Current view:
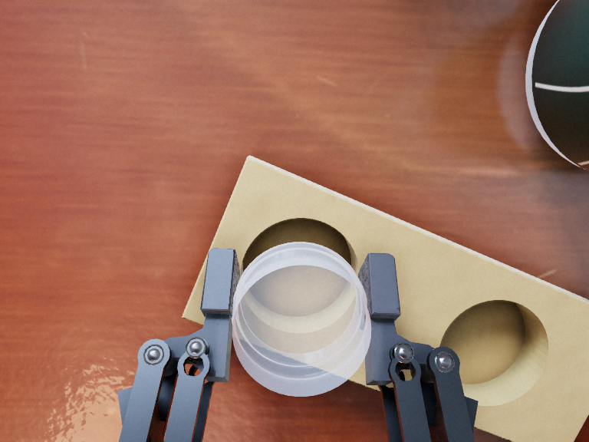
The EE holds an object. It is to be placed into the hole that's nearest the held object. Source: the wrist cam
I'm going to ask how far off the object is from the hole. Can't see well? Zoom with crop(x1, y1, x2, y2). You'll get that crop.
crop(220, 160, 430, 370)
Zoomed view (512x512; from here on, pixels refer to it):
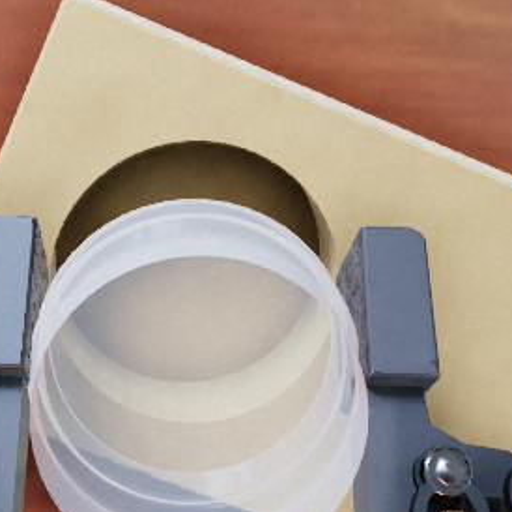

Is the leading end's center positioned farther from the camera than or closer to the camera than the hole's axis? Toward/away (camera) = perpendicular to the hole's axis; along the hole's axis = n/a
farther
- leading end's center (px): [191, 339]
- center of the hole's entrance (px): [195, 284]
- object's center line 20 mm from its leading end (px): [197, 403]
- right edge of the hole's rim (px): [336, 253]
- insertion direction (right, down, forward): [-0.06, -0.17, 0.98]
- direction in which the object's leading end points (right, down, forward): [-0.03, -0.17, 0.99]
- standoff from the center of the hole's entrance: 11.6 mm
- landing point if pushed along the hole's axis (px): [185, 309]
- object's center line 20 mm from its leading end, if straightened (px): [203, 403]
